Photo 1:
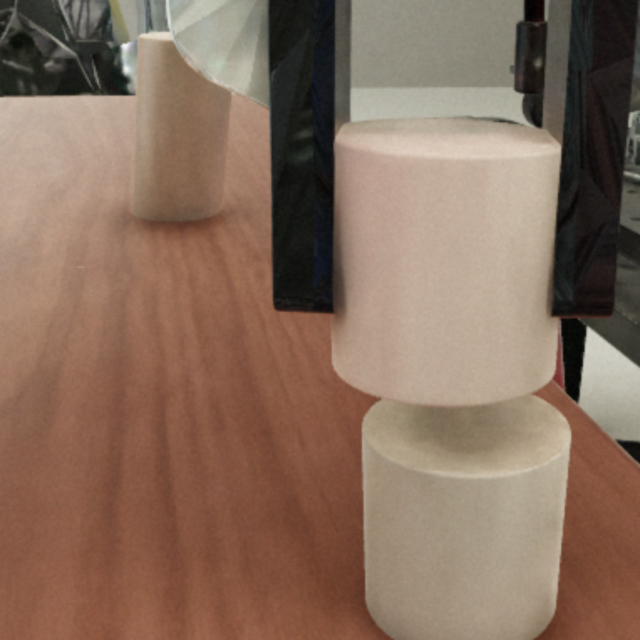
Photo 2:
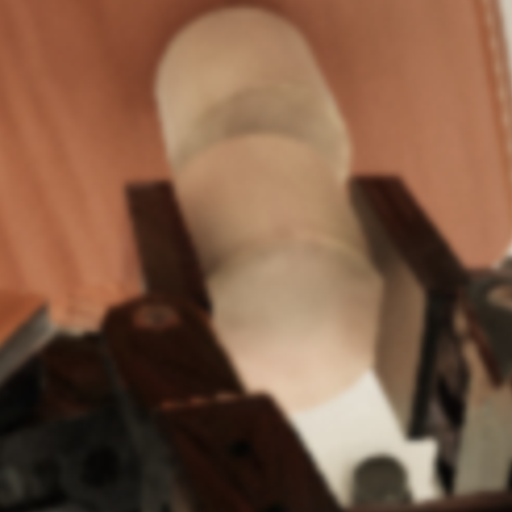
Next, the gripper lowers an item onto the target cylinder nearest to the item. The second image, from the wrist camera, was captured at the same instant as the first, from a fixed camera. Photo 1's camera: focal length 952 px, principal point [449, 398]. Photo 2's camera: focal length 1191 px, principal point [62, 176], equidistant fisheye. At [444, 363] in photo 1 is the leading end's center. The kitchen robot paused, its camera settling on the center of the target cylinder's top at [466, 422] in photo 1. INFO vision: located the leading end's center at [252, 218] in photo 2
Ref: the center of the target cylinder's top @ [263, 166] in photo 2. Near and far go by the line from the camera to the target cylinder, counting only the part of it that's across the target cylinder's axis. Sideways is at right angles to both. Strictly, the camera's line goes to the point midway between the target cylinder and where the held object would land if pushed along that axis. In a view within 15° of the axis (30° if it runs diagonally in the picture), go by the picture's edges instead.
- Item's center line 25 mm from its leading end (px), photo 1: [450, 170]
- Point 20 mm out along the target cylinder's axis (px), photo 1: [472, 284]
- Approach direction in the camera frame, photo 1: [-0.03, 0.90, 0.43]
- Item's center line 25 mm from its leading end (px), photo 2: [283, 315]
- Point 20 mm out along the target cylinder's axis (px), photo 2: [287, 237]
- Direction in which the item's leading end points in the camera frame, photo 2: [-0.04, -0.48, 0.87]
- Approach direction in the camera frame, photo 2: [-0.03, -0.51, 0.86]
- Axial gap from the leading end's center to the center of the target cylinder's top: 10 mm
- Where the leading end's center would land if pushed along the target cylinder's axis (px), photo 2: [241, 183]
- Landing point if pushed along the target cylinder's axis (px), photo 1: [442, 431]

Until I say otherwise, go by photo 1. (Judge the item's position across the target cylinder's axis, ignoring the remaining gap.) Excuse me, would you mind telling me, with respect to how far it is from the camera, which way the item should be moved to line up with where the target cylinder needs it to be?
Farther from the camera

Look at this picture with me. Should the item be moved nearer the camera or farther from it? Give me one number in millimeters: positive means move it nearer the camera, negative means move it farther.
-3 mm

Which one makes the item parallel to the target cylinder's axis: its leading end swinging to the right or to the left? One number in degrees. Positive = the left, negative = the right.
-0.1

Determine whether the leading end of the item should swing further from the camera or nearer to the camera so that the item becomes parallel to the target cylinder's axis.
Further

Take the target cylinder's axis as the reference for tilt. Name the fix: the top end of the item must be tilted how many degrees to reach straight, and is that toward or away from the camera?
1.8 degrees toward the camera
